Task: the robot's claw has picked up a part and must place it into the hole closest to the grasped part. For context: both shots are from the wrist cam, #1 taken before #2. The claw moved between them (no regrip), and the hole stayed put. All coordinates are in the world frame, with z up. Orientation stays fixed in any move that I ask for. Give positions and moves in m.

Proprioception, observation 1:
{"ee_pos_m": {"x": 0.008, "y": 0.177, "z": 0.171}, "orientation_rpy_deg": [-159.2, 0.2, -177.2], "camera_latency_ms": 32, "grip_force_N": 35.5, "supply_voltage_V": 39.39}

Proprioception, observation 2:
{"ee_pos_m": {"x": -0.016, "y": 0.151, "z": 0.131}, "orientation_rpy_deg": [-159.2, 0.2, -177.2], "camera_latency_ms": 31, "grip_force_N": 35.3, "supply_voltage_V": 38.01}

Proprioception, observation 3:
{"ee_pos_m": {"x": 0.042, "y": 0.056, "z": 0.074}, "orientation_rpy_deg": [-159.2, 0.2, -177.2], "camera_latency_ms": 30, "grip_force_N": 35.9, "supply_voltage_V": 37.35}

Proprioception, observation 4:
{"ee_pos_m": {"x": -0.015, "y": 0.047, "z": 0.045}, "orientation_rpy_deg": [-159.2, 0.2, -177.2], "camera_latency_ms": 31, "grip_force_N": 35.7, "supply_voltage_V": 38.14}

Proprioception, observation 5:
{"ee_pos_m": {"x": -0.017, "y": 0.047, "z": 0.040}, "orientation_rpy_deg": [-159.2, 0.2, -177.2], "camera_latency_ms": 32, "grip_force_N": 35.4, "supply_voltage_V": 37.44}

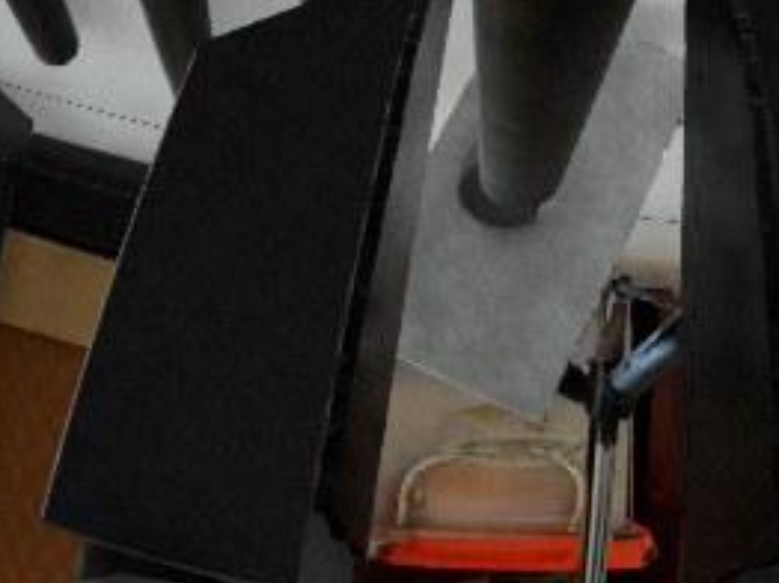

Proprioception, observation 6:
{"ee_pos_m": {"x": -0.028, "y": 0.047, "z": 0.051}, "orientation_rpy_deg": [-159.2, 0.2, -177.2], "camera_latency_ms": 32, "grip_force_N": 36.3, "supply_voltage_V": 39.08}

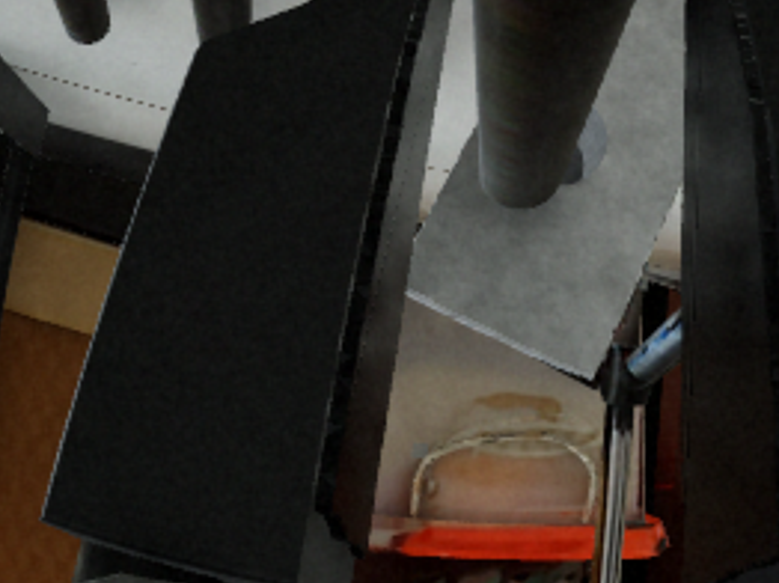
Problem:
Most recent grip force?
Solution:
36.3 N
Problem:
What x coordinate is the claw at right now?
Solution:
-0.028 m
